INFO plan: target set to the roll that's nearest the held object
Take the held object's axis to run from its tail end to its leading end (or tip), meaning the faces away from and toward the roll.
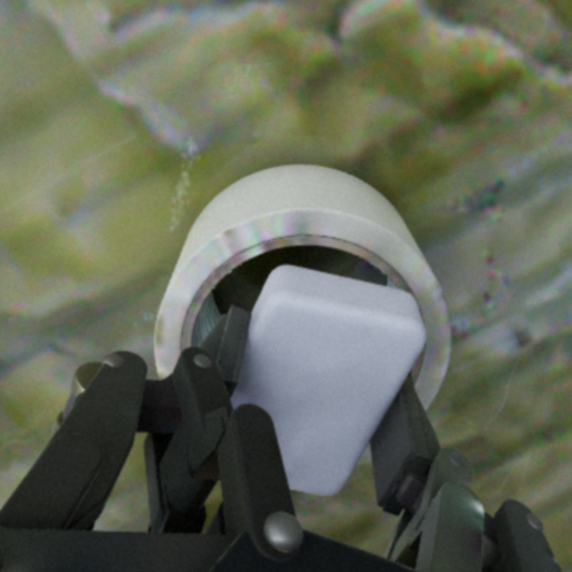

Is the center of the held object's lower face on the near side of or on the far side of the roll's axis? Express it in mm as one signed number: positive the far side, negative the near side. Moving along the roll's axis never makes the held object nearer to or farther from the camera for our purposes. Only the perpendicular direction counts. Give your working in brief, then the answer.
Leading end at (307, 359), roll at (305, 350)
Gap along the axis ≈ 4.8 mm
Pushed straight on, it lands at (307, 351)
Its miss has a component of 1.4 px to the far side
Scale that way ≈ 2.66 px/mm
Offset = 1.4 / 2.66 = 0.5 mm
Answer: 0.5
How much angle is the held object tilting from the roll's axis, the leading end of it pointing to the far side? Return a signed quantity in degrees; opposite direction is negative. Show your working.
If it were straight, the held object would be seen about 32° from end-on
It's seen about 33° from end-on
Its tail end leans 33 - 32 = 1° to the far side, so its leading end points to the near side
Answer: -1
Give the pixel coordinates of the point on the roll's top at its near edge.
(294, 208)
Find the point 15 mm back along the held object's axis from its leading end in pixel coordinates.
(307, 387)
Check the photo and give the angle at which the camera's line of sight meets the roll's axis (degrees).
32
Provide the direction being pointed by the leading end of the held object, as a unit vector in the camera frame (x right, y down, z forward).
[0.00, -0.27, 0.96]
